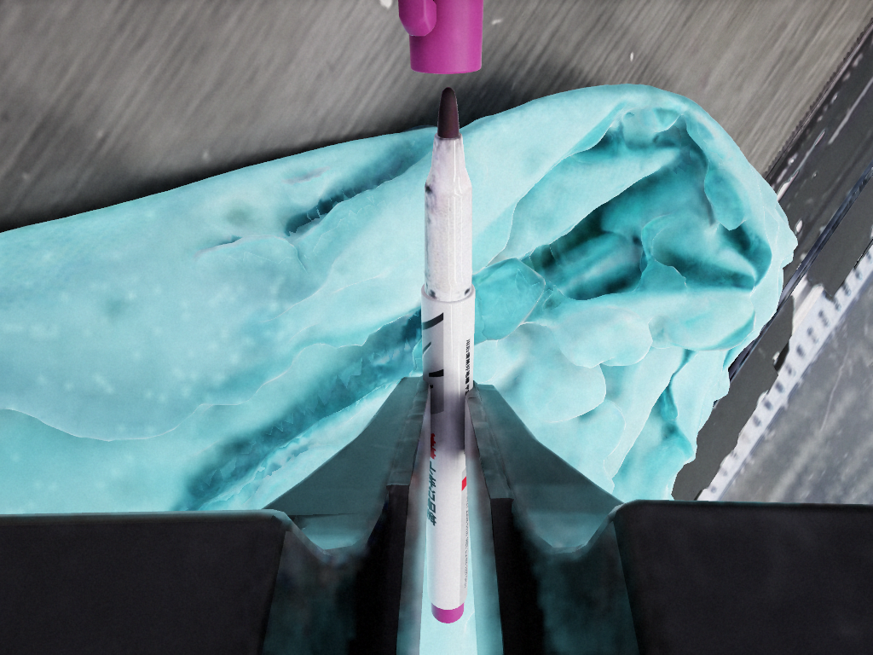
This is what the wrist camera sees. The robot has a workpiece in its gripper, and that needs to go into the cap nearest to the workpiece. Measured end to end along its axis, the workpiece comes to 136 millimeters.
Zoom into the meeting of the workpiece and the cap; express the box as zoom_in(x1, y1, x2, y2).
zoom_in(300, 0, 590, 290)
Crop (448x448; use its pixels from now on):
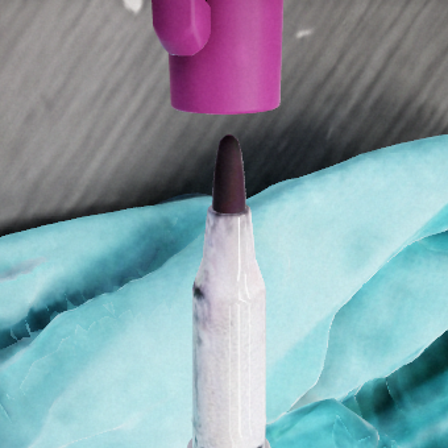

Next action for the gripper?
Tilt the workpiece's tail end 7.5° to the near side, pivoting on its leading end. Then guide it straight in.
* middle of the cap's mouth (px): [225, 106]
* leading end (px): [229, 135]
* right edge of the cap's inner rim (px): [271, 106]
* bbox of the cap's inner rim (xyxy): [179, 100, 271, 113]
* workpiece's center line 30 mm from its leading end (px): [228, 398]
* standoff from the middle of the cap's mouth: 2.7 mm
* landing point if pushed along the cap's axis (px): [229, 106]
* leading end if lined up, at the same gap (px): [225, 135]
